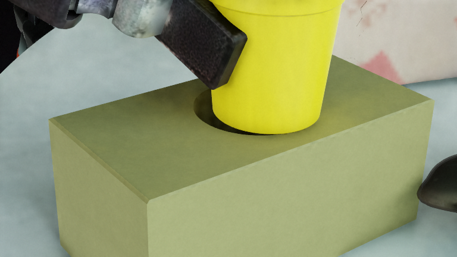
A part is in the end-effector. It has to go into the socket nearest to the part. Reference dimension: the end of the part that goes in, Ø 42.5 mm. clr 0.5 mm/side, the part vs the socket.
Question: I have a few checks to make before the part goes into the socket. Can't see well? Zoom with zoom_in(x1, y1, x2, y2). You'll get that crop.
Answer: zoom_in(170, 0, 410, 240)
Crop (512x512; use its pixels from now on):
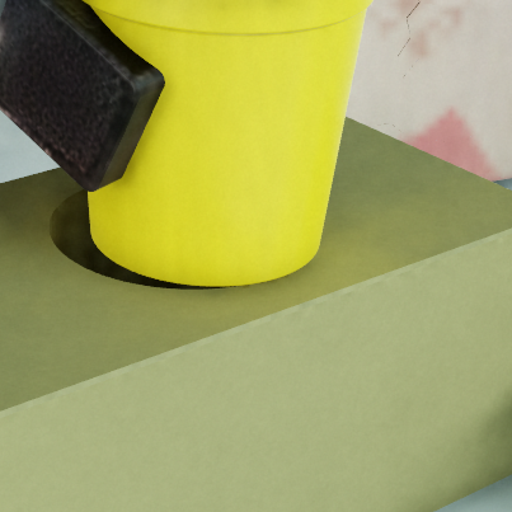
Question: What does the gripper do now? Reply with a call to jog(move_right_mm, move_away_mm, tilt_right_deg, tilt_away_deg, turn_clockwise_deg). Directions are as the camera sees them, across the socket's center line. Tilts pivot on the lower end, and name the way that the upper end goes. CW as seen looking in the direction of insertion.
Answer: jog(-3.6, 3.3, -1, 0, 0)
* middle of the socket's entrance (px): (182, 227)
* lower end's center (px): (204, 234)
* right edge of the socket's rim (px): (317, 232)
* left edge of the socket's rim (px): (49, 221)
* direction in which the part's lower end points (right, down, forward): [-0.03, 0.89, 0.46]
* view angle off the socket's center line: 65°
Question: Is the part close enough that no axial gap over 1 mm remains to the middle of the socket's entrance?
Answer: yes
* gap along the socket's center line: 0.5 mm
